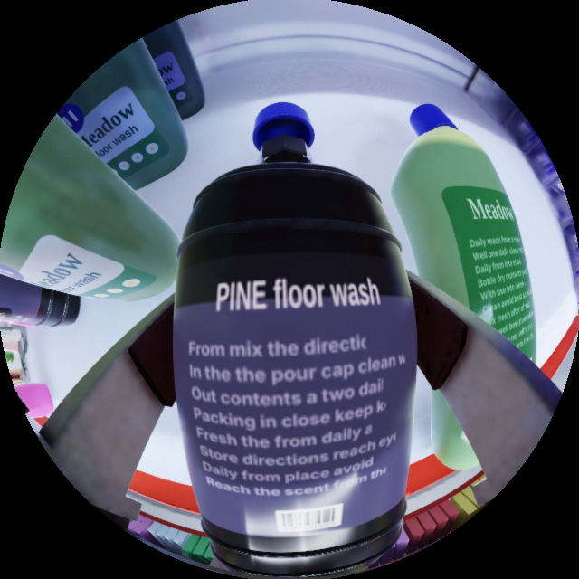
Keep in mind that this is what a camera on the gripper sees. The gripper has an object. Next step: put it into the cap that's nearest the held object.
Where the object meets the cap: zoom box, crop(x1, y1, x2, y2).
crop(130, 60, 380, 310)
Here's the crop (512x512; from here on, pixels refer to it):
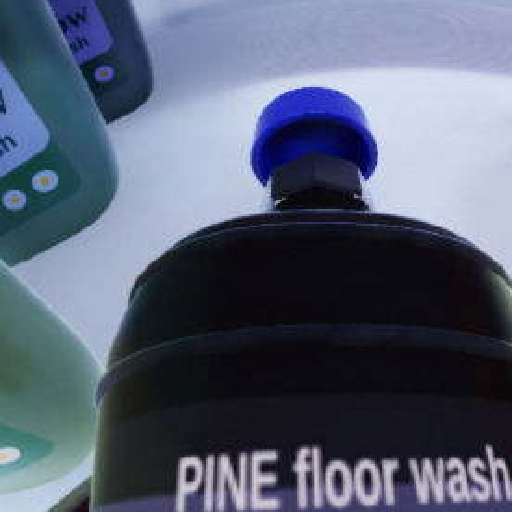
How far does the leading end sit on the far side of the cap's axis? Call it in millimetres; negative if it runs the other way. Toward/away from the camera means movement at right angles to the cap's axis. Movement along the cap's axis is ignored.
+3.4
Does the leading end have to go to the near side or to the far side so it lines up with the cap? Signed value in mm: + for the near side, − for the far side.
+3.4
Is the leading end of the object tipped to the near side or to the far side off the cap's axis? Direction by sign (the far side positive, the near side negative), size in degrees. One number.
+9
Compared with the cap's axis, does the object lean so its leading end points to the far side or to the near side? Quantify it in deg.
far side, 9°
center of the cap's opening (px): [314, 161]
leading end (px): [316, 196]
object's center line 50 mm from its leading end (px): [326, 355]
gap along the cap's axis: 10.8 mm
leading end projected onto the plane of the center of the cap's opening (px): [314, 170]
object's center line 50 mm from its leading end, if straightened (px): [330, 375]
